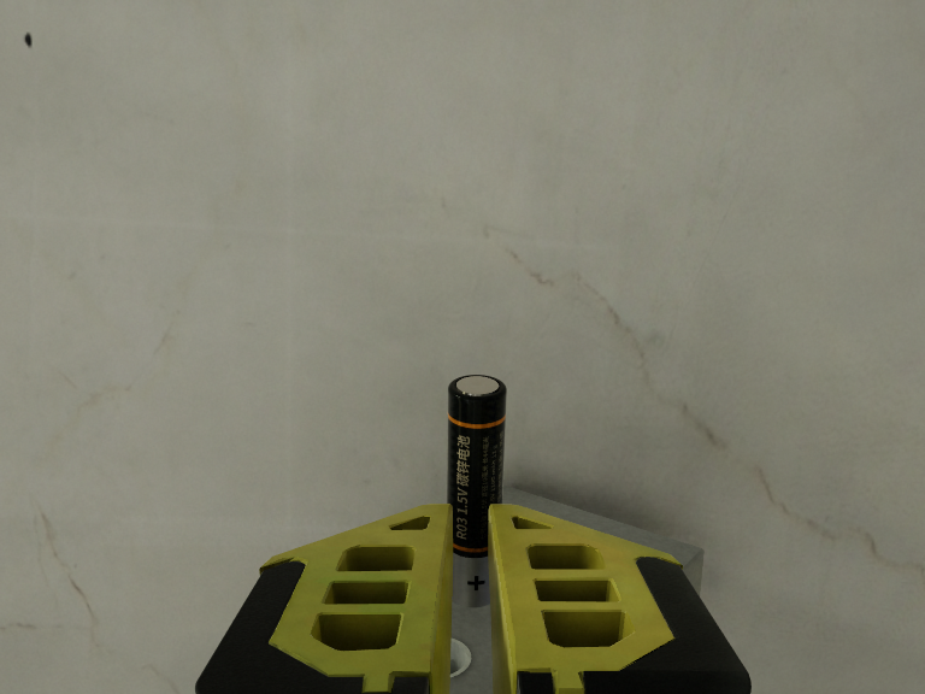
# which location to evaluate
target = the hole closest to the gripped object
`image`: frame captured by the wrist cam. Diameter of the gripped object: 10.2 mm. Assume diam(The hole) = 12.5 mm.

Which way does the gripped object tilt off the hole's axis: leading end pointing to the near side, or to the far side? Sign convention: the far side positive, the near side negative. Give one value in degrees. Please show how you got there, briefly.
If it were straight, the gripped object would be seen about 58° from end-on
It's seen about 53° from end-on
Its rear end leans 58 - 53 = 5° to the near side, so its leading end points to the far side
Final answer: 5
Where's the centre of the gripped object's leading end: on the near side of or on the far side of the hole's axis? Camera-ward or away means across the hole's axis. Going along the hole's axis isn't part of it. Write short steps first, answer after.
Leading end at (472, 597), hole at (435, 656)
Gap along the axis ≈ 15.7 mm
Pushed straight in, it lands at (471, 667)
Its miss has a component of 10.3 px to the near side
Scale that way ≈ 3.12 px/mm
Offset = 10.3 / 3.12 = 3.3 mm
Final answer: Near side
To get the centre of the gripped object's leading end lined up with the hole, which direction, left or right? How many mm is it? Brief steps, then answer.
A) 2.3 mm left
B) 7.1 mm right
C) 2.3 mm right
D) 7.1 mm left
Leading end at (472, 597), hole at (435, 656)
Gap along the axis ≈ 15.7 mm
Pushed straight in, it lands at (471, 667)
Its miss has a component of 36.1 px right
Scale that way ≈ 5.1 px/mm
Offset = 36.1 / 5.1 = 7.1 mm
Final answer: D
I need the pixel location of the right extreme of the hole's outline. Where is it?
(466, 657)
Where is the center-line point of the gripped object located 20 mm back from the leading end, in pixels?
(474, 507)
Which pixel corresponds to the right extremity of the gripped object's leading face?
(498, 597)
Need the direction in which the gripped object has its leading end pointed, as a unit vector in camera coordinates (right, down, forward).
[-0.02, 0.92, 0.40]
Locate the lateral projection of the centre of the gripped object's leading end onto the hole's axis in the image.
(435, 587)
